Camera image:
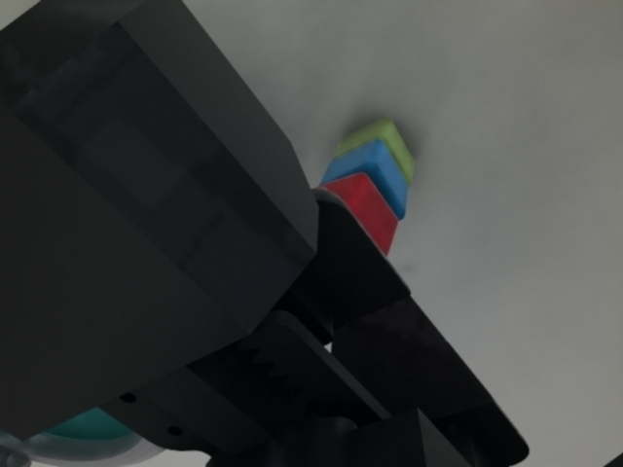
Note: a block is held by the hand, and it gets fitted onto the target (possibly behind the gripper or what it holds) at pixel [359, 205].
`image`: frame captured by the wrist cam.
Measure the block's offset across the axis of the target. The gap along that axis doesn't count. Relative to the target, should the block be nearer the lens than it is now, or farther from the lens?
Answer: Farther
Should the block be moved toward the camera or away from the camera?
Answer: away from the camera
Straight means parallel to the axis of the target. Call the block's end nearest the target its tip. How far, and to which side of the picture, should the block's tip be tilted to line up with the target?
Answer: 4° to the left
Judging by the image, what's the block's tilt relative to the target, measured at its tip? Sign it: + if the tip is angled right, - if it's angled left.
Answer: 4°
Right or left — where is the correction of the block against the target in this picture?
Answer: Right
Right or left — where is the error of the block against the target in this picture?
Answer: Left
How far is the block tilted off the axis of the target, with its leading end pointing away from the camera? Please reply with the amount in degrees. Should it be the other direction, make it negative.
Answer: -16
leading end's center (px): [353, 203]
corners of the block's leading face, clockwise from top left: [306, 187], [365, 168], [401, 220], [342, 234]
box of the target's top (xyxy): [314, 164, 405, 242]
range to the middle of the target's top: 18.8 cm
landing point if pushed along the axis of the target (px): [357, 191]
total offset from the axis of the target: 5.9 mm
